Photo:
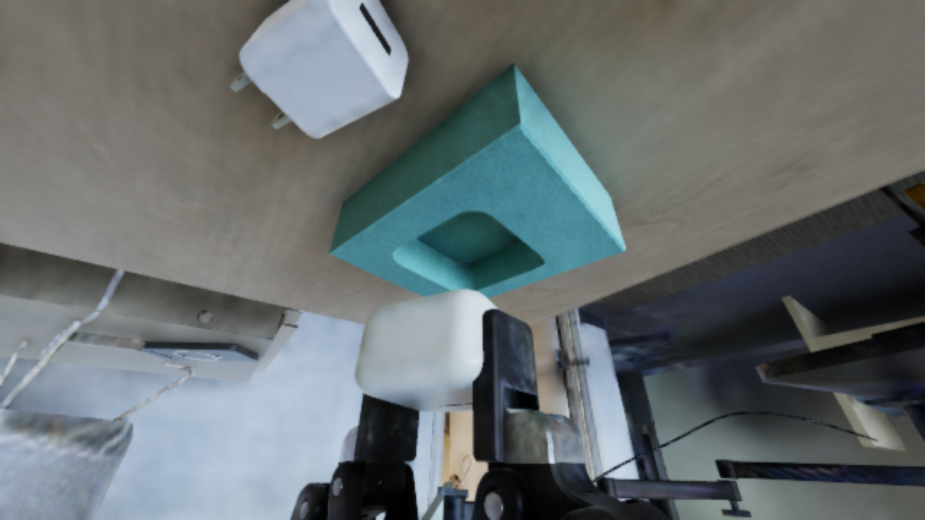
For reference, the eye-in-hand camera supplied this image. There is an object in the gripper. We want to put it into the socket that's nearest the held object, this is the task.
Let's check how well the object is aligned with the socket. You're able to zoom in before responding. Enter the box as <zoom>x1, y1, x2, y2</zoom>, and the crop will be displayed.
<zoom>250, 140, 610, 500</zoom>
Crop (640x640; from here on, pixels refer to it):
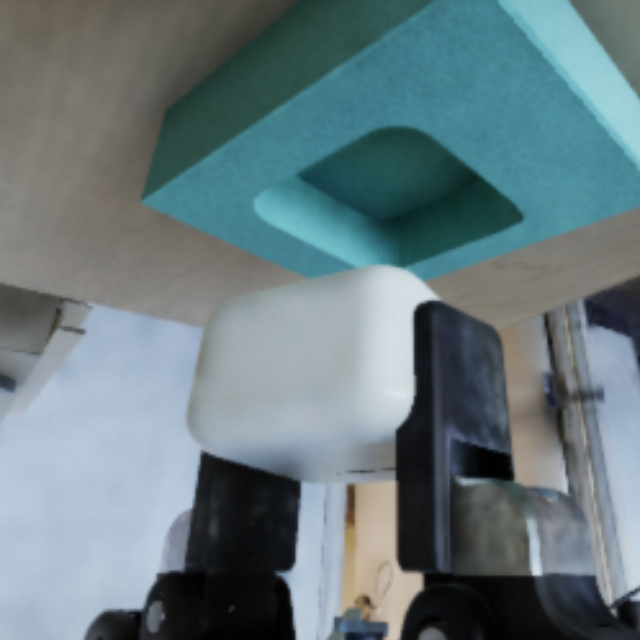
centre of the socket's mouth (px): (387, 213)
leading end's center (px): (352, 316)
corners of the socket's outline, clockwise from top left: (236, 207), (402, 112), (534, 219), (377, 277)
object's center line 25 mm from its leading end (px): (345, 444)
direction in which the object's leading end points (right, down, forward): [0.03, -0.83, 0.56]
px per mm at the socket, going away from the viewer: 2.3
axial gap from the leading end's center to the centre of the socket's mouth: 2.67 cm
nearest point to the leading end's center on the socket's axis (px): (386, 321)
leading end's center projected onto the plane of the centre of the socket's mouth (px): (357, 207)

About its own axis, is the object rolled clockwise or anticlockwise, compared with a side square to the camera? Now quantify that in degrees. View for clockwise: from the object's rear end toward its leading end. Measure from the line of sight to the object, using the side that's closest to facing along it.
anticlockwise, 32°

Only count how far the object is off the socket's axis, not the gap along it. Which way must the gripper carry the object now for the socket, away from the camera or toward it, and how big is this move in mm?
Away from the camera, 2.3 mm.

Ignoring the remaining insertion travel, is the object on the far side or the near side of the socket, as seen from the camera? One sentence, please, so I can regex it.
It is on the near side.

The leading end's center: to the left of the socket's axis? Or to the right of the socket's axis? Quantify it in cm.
left, 0.69 cm

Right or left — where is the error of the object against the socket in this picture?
Left

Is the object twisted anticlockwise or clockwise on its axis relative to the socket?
clockwise

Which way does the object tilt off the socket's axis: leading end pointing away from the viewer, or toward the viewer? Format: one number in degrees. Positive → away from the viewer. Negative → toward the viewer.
2

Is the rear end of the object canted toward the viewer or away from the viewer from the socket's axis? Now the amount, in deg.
toward, 2°
